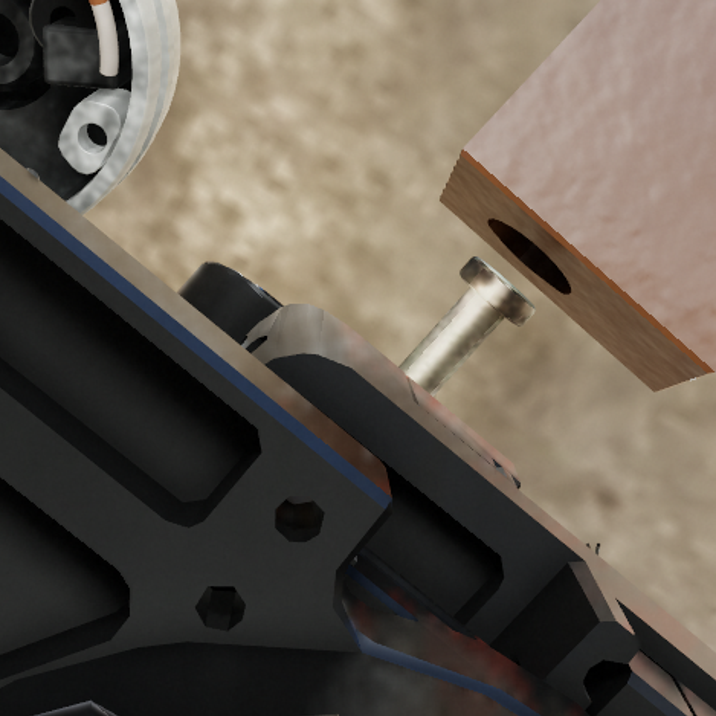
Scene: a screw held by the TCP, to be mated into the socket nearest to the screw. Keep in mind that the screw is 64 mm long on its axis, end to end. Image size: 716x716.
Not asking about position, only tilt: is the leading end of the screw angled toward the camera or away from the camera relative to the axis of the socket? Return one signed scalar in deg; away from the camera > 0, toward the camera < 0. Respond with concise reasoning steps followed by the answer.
If it were straight, the screw would be seen about 77° from end-on
It's seen about 92° from end-on
Its back end leans 92 - 77 = 15° away from the camera, so its leading end points toward the camera
Answer: -15

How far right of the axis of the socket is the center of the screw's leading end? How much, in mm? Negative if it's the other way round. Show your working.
Leading end at (506, 281), socket at (530, 255)
Gap along the axis ≈ 4.1 mm
Pushed straight in, it lands at (530, 255)
Its miss has a component of 0.2 px right
Scale that way ≈ 8.77 px/mm
Offset = 0.2 / 8.77 = 0.0 mm
Answer: 0.0
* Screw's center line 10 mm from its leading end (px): (448, 345)
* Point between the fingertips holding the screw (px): (268, 539)
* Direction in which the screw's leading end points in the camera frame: [0.65, -0.74, -0.17]
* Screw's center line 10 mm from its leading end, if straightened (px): (448, 344)
